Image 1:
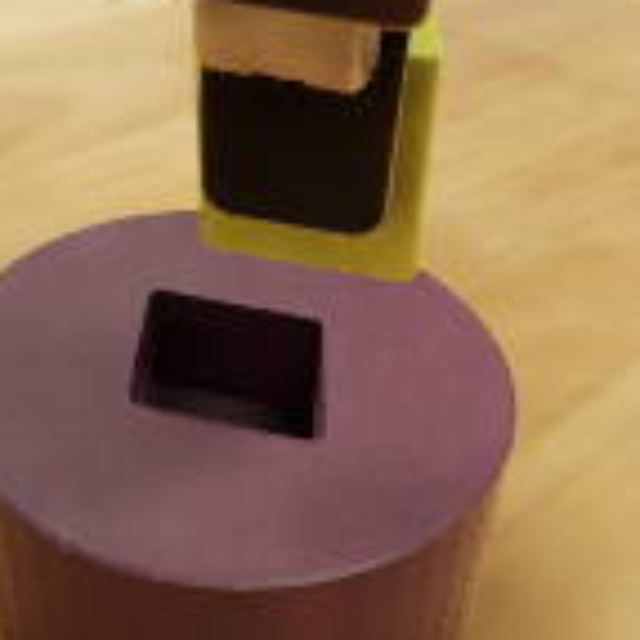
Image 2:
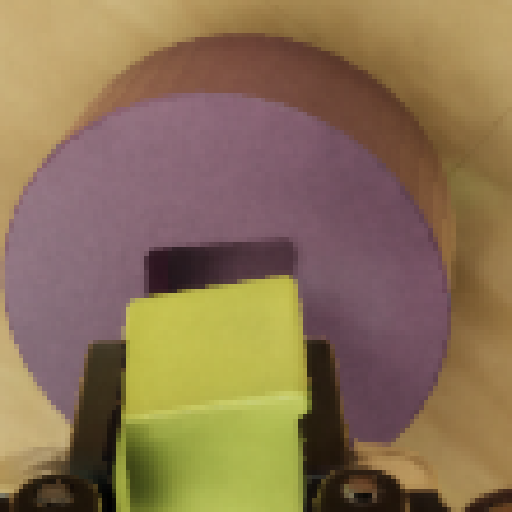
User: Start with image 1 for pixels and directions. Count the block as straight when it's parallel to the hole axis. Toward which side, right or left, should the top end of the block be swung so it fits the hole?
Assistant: right
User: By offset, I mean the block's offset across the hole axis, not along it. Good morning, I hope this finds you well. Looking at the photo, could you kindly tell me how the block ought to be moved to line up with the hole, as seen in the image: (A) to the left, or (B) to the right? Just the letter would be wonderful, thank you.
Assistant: A
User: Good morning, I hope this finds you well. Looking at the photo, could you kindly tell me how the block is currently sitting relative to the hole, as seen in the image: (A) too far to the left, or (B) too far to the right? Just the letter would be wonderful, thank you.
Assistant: B
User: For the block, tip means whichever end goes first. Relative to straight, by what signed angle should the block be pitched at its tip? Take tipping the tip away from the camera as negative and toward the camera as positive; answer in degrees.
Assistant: +10°
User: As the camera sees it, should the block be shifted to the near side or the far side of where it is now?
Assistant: the far side
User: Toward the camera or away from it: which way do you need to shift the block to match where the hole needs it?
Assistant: Away
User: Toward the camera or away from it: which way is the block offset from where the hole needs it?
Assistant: Toward
